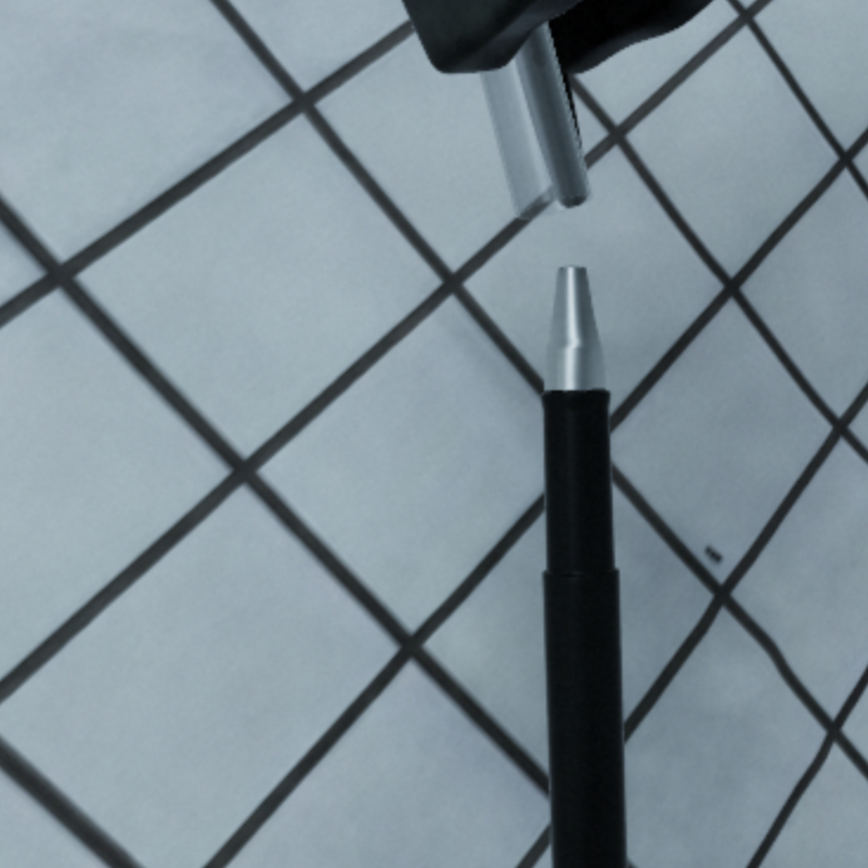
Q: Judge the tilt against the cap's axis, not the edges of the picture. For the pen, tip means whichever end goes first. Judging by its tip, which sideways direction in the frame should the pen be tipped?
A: Left

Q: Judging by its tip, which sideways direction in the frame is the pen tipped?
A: Right
